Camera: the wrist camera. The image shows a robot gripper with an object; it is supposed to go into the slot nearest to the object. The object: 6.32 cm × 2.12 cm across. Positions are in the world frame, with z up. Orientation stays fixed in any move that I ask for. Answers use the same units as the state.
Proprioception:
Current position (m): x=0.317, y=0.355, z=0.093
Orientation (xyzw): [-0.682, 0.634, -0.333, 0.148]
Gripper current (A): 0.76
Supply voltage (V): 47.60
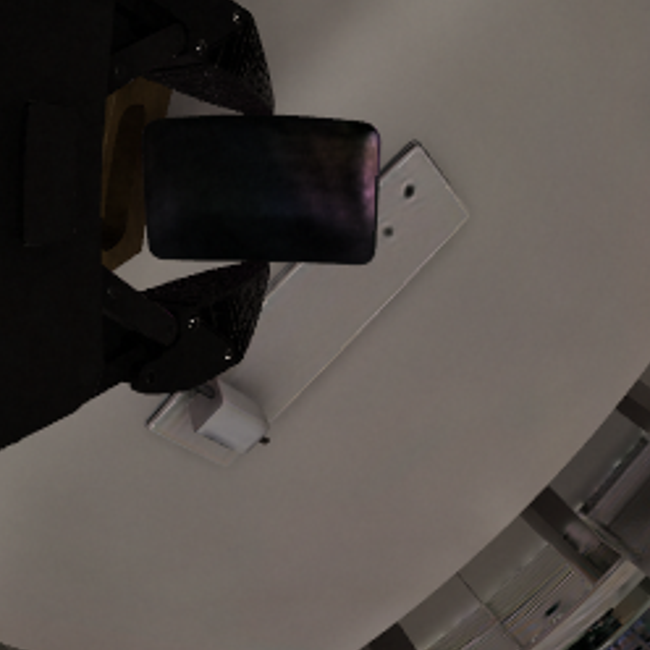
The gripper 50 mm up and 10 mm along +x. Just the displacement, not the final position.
x=0.010, y=0.000, z=0.050

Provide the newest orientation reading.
[-0.682, 0.634, -0.333, 0.148]
